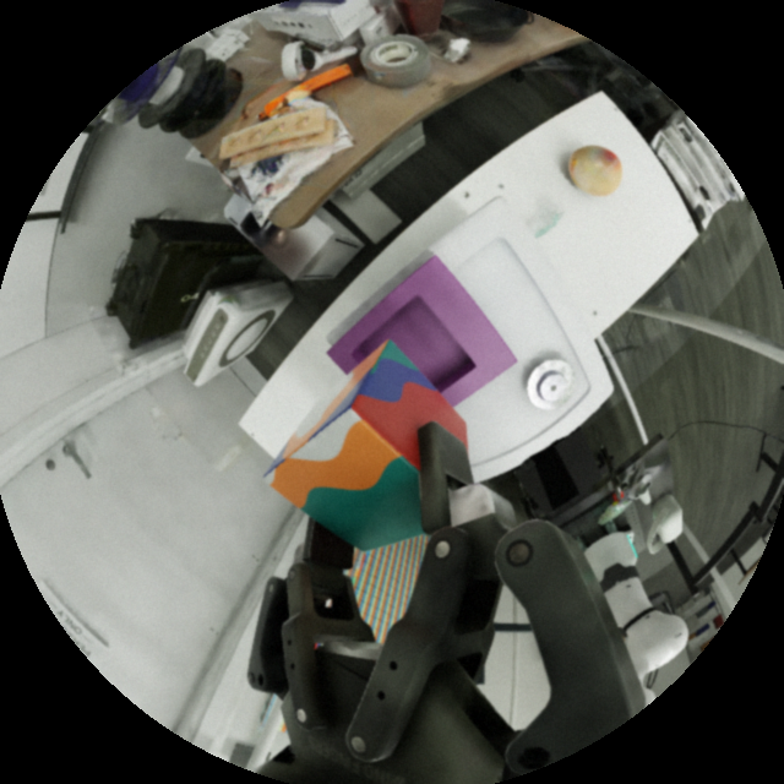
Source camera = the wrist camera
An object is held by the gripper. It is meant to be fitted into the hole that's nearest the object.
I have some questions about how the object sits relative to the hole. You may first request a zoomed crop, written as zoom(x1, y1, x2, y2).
zoom(200, 240, 560, 600)
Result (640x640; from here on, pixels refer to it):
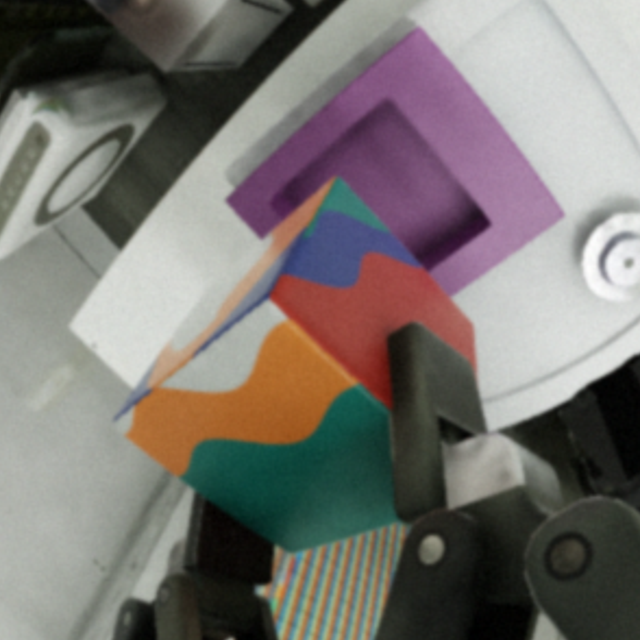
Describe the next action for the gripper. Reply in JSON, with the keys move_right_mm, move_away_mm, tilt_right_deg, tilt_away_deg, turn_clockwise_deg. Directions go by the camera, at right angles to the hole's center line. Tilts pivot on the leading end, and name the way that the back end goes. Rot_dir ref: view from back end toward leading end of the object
{"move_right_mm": 4.2, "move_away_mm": -12.1, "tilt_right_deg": 0, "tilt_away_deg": -5, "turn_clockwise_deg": 1}
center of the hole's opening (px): (378, 211)
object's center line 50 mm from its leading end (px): (289, 441)
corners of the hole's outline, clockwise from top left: (266, 201), (387, 95), (493, 224), (369, 313)
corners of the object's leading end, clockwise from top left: (204, 291), (337, 172), (476, 324), (332, 407)
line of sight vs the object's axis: 36 deg
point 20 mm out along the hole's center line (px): (373, 229)
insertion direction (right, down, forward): [0.15, -0.41, 0.90]
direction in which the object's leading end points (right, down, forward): [0.17, -0.49, 0.86]
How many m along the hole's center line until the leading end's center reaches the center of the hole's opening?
Can't tell exactly from this far: roughly 0.046 to 0.066 m. A closer look would settle it.
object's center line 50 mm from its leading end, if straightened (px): (293, 427)
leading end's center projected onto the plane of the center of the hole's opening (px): (359, 237)
